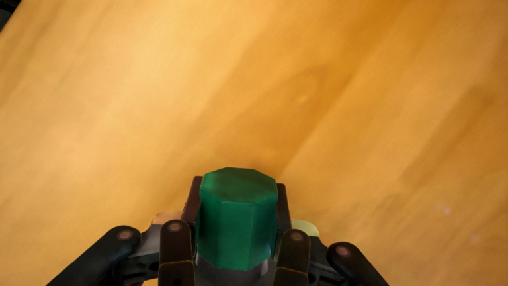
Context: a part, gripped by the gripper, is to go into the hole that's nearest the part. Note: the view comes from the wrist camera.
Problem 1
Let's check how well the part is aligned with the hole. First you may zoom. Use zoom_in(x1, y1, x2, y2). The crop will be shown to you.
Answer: zoom_in(160, 106, 340, 286)
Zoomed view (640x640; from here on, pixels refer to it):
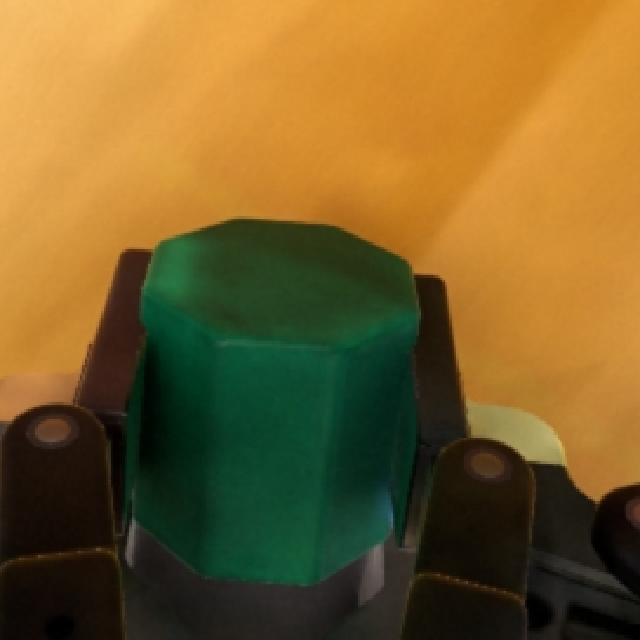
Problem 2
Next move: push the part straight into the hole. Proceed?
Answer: No. Swing the part's tail end 4 deg to the right and 12 deg nearer to the camera, pivoting on its leading end. Then guide it straight in.
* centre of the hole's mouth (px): (258, 529)
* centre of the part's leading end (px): (263, 497)
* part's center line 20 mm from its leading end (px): (273, 382)
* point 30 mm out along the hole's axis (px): (283, 389)
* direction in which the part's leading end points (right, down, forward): [-0.09, 0.94, 0.34]
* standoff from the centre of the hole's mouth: 7.1 mm
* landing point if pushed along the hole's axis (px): (258, 528)
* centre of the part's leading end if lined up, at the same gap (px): (264, 498)
